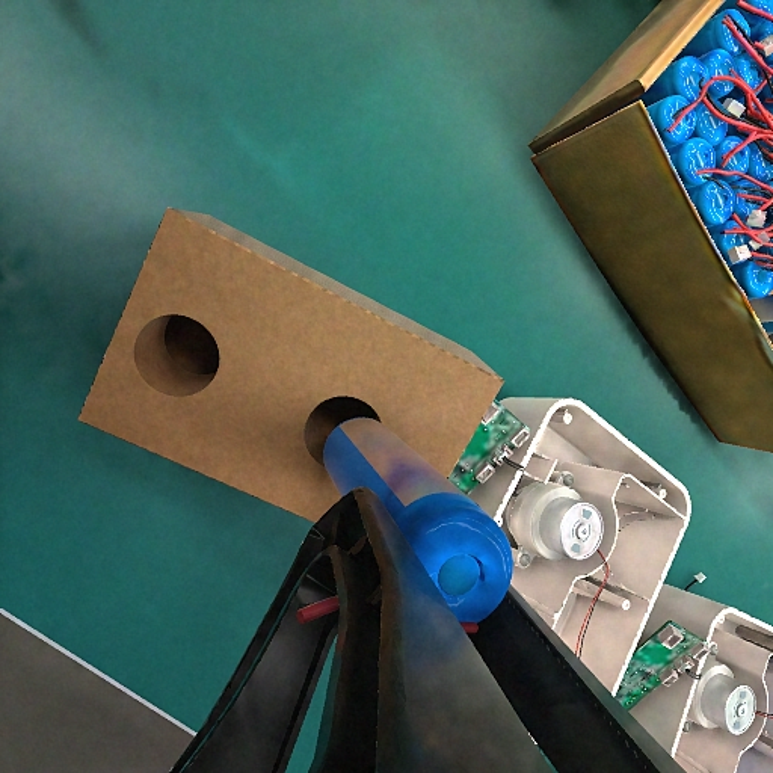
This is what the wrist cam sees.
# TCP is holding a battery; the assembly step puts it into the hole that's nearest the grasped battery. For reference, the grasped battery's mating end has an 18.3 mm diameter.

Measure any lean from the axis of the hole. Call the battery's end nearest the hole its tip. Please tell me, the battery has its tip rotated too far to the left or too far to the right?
Too far to the left.
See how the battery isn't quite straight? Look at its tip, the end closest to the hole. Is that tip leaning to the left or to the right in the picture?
Left
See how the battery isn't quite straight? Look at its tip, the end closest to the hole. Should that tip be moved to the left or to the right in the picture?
Right
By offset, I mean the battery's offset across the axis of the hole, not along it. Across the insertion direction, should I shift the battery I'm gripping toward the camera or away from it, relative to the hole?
I should shift it toward the camera.
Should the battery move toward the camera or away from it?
toward
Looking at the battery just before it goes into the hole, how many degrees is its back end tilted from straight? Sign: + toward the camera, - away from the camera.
+5°
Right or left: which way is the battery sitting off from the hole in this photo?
right
